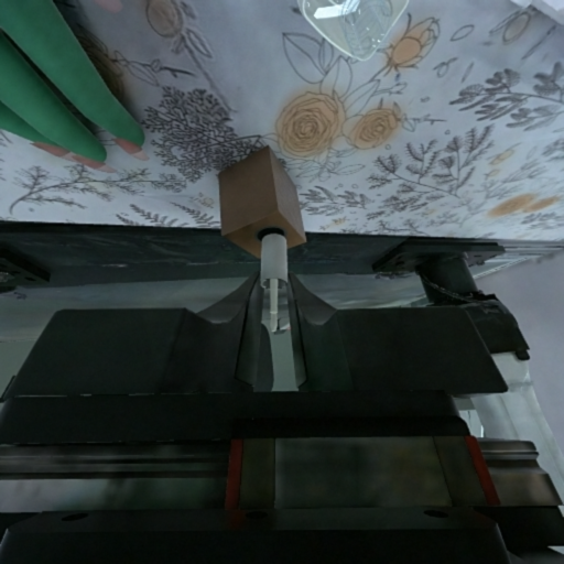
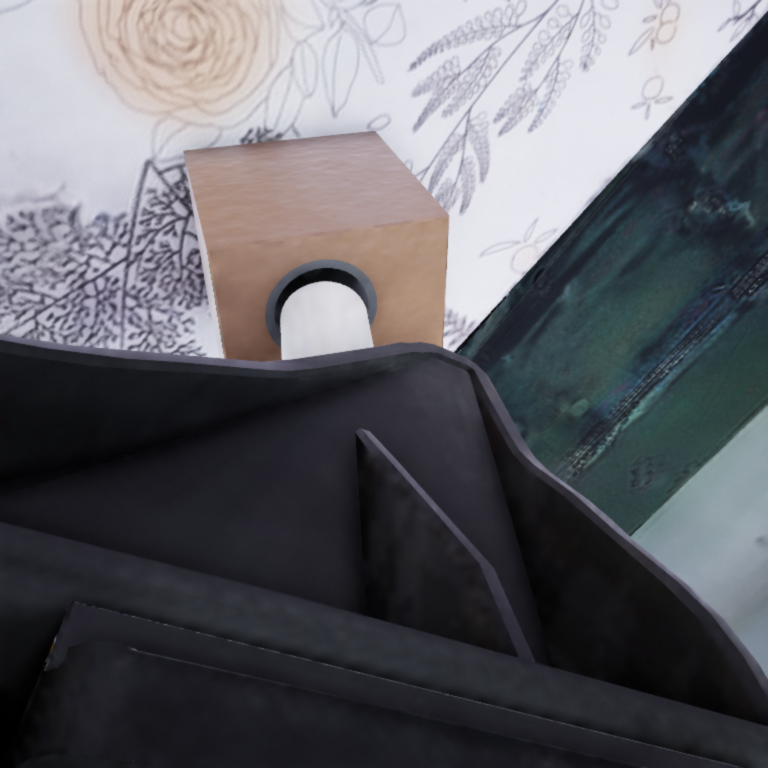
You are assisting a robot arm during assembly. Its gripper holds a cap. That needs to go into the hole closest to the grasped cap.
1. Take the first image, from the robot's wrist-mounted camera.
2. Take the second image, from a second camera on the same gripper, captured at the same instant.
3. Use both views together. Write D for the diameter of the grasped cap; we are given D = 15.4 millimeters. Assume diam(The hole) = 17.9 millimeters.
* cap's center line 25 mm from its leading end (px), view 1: (274, 275)
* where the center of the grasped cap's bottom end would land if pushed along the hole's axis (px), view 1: (273, 233)
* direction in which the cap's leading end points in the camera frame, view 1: [-0.01, -0.90, 0.44]
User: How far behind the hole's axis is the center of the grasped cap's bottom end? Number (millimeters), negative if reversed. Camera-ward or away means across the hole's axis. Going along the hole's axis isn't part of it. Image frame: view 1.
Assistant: -2
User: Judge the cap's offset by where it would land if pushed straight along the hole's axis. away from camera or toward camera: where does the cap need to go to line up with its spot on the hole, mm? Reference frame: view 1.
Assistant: away from camera, 2 mm
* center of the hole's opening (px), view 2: (322, 311)
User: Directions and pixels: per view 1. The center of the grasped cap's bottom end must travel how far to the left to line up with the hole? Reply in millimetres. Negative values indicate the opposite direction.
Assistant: 2
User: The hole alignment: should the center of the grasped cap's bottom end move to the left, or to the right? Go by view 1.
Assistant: left
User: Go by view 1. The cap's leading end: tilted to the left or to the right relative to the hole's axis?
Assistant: right
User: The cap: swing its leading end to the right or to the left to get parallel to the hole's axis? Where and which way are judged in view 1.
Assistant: left
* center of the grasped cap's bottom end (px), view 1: (274, 240)
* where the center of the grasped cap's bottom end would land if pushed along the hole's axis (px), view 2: (317, 301)
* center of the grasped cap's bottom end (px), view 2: (323, 316)
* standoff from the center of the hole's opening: 5 mm
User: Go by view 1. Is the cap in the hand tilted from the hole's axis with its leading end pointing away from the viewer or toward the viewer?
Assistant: away
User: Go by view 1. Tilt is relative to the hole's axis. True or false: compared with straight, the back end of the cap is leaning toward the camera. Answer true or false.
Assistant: true
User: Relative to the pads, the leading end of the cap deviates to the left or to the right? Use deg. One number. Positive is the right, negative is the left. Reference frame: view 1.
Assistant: 0
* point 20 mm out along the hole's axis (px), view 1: (274, 263)
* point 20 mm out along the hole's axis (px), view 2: (349, 371)
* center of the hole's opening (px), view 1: (270, 235)
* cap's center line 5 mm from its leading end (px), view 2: (325, 332)
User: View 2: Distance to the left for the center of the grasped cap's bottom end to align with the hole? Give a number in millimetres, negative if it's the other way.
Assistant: 0
